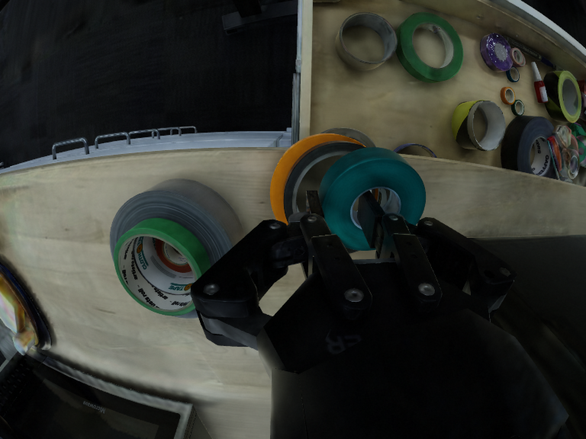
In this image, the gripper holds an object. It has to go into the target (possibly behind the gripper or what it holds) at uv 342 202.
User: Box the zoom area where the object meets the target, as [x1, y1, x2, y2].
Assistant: [270, 90, 460, 280]
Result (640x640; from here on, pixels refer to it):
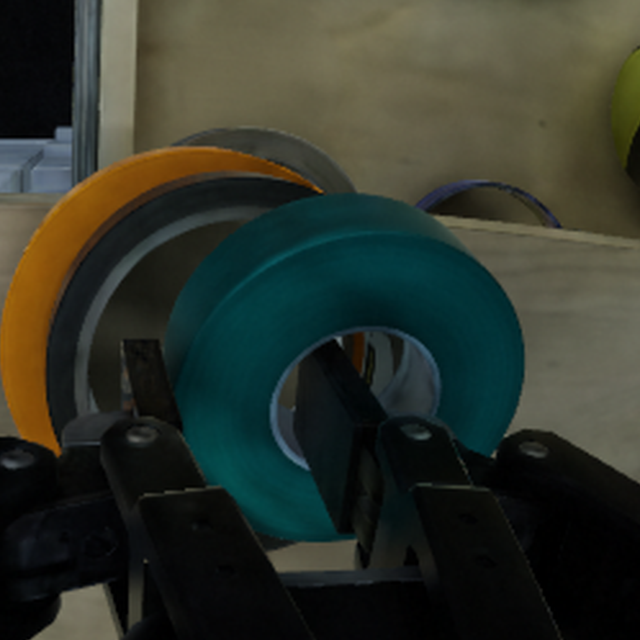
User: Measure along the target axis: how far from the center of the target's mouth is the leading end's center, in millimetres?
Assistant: 22 mm
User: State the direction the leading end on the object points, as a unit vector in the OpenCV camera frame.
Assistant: [-0.02, -0.59, 0.81]
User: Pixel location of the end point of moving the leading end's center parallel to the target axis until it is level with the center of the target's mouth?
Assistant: (306,328)
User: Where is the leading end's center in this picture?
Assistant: (331,353)
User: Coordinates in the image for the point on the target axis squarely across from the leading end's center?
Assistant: (261,408)
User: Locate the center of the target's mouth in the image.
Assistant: (243,378)
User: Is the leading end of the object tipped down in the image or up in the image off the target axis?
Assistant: up
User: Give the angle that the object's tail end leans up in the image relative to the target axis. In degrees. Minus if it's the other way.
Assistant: -15
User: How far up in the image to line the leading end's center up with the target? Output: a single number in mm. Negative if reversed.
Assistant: -12
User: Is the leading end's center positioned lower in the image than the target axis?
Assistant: no
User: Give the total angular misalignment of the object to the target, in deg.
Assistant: 15°
